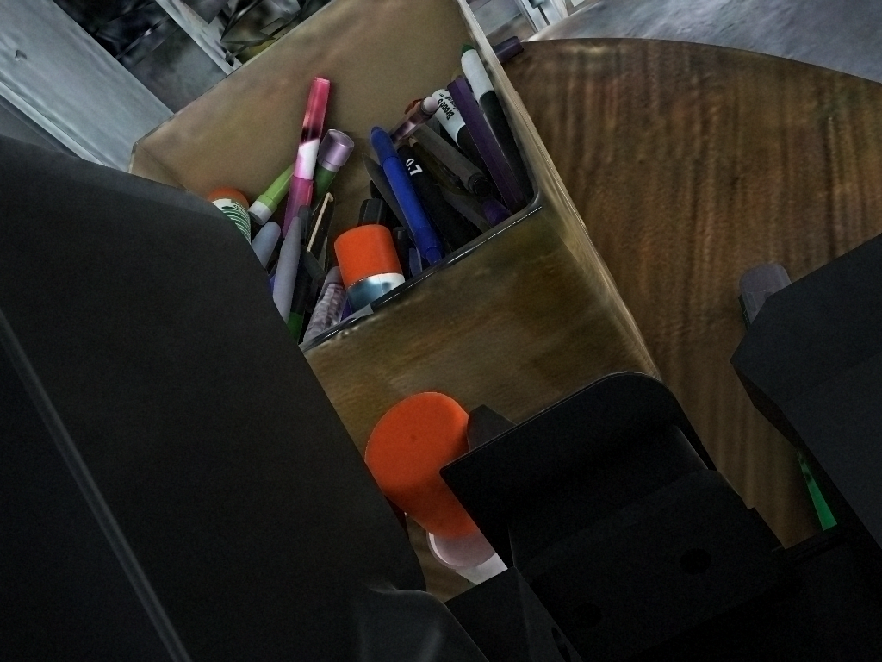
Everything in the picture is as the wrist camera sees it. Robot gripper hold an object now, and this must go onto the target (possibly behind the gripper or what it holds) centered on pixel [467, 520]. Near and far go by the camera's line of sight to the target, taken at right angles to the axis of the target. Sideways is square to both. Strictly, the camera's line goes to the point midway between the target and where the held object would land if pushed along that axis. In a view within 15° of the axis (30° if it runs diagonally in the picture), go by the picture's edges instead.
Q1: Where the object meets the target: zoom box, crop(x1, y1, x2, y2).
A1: crop(290, 310, 570, 590)
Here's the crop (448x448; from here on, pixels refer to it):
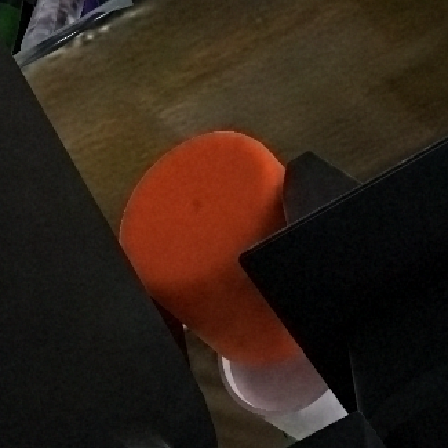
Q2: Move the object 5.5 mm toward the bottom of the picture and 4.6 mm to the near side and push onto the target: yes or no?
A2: No. Tilt the object's tail end 4 degrees toward the bottom of the picture and 3 degrees to the near side, pivoting on its leading end. Then make that move, and push it straight on.
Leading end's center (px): (273, 283)
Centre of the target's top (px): (283, 337)
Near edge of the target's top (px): (337, 378)
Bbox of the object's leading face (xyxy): [199, 207, 351, 366]
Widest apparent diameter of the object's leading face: 175 px
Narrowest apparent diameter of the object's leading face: 134 px
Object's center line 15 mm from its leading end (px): (223, 235)
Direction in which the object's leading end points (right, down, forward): [0.49, 0.59, 0.64]
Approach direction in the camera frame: [0.51, 0.52, 0.68]
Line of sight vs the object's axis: 40 degrees
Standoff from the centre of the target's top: 3.2 mm
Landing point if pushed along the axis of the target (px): (283, 291)
